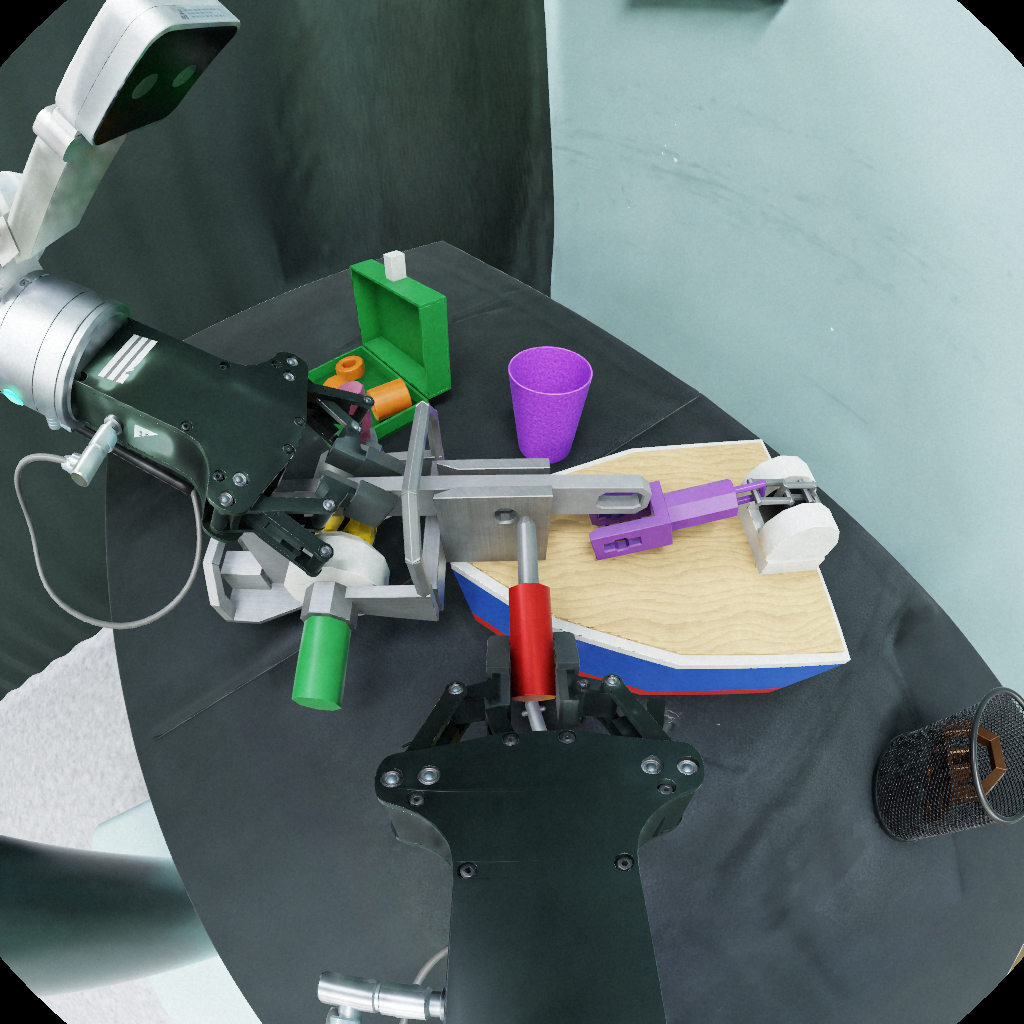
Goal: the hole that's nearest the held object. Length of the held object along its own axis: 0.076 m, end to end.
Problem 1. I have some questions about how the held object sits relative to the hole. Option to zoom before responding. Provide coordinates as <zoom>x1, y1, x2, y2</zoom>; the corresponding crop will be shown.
<zoom>480, 480, 580, 580</zoom>
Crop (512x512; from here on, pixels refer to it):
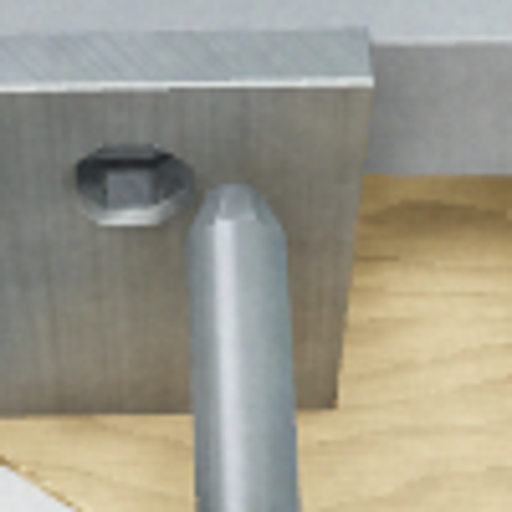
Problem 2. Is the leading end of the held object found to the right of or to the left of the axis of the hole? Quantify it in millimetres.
9 mm right
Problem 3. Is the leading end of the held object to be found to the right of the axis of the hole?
yes
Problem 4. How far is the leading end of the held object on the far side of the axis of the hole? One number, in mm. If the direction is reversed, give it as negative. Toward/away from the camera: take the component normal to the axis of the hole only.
-2
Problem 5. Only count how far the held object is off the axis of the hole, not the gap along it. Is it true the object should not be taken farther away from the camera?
No
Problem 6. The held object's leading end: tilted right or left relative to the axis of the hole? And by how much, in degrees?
0 degrees
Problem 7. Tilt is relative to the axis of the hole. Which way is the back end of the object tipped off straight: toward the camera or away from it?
The back end is tipped away from the camera.
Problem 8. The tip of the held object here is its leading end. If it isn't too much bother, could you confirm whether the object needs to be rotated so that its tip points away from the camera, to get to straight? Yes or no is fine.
Yes
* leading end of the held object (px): x=232, y=193
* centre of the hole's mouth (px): x=129, y=185
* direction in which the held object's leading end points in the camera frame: [-0.03, -0.85, 0.52]
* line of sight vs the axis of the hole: 53 degrees
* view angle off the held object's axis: 59 degrees
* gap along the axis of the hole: 3 mm
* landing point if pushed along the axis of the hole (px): x=231, y=164
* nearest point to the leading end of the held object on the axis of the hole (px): x=130, y=213
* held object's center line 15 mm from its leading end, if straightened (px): x=240, y=344
